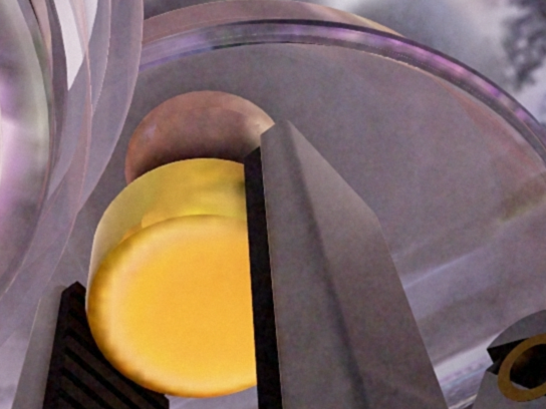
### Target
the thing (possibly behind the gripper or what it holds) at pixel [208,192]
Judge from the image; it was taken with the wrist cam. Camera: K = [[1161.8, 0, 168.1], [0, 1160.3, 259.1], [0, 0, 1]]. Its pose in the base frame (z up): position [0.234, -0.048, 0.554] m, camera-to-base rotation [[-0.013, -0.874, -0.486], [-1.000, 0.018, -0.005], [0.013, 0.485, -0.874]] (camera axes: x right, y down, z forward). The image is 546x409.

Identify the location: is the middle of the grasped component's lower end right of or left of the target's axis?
left
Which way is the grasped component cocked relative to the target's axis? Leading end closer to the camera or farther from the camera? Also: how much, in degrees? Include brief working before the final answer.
If it were straight, the grasped component would be seen about 29° from end-on
It's seen about 35° from end-on
Its rear end leans 35 - 29 = 6° farther from the camera, so its leading end points closer to the camera
=> closer, 6°
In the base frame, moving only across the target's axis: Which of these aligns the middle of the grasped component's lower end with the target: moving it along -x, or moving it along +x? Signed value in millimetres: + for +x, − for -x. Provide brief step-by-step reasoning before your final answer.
Move right ≈ 1.9 mm, along [0.08, -1.00, 0.00]
Move farther from the camera ≈ -6.7 mm, along [-1.00, -0.08, 0.00]
x: 1.9 × 0.08 + -6.7 × -1.0 = 6.9 mm
=> +6.9
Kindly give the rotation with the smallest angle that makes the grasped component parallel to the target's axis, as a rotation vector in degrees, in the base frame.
[0, 6, 0]
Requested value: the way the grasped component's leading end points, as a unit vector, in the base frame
[0.11, 0.00, -0.99]
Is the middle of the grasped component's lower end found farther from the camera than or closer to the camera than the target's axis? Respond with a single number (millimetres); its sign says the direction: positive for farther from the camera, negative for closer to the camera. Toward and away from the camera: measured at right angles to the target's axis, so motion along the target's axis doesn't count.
+6.7
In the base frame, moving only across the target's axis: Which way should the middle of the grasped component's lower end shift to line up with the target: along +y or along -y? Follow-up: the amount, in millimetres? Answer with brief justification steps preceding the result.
Move right ≈ 1.9 mm, along [0.08, -1.00, 0.00]
Move farther from the camera ≈ -6.7 mm, along [-1.00, -0.08, 0.00]
y: 1.9 × -1.0 + -6.7 × -0.08 = -1.4 mm
=> -y, 1.4 mm
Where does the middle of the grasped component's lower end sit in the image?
x=200, y=252
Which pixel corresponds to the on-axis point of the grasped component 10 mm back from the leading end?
x=203, y=294
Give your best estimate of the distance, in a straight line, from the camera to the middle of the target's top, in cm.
16.9 cm
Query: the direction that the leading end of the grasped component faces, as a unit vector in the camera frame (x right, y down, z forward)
[-0.02, -0.58, 0.82]
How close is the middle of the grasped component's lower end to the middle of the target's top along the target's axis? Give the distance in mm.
5.6 mm
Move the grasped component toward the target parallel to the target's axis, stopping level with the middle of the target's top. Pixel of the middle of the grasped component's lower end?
x=199, y=234
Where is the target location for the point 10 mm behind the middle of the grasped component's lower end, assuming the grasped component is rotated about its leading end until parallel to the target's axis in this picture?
x=203, y=287
